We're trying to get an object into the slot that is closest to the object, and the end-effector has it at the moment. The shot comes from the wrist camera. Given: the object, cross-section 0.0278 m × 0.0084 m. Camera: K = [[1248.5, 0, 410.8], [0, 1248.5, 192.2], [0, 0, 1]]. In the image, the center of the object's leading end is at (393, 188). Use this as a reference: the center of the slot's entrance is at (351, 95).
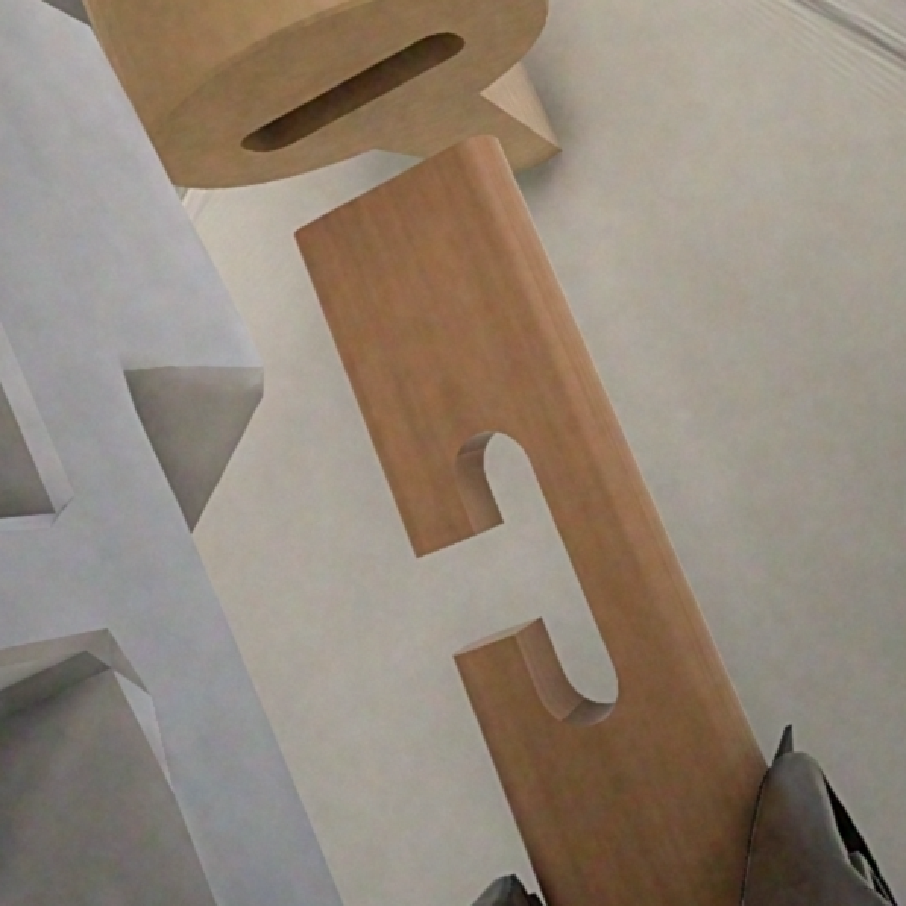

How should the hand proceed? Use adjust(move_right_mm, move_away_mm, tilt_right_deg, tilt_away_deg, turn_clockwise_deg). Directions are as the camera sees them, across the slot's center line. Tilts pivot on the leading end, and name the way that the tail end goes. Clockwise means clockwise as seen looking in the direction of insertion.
adjust(-0.3, -0.4, 1, 1, 4)

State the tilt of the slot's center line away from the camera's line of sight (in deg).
71°

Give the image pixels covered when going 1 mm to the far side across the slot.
2.6

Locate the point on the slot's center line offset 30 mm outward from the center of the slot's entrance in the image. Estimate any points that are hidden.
(446, 323)

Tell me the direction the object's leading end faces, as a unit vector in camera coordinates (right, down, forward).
[-0.37, -0.90, 0.25]

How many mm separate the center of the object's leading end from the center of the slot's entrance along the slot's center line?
13 mm

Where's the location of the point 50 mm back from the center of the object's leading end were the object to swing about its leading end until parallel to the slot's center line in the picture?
(562, 596)

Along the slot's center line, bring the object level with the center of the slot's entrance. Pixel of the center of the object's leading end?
(354, 95)
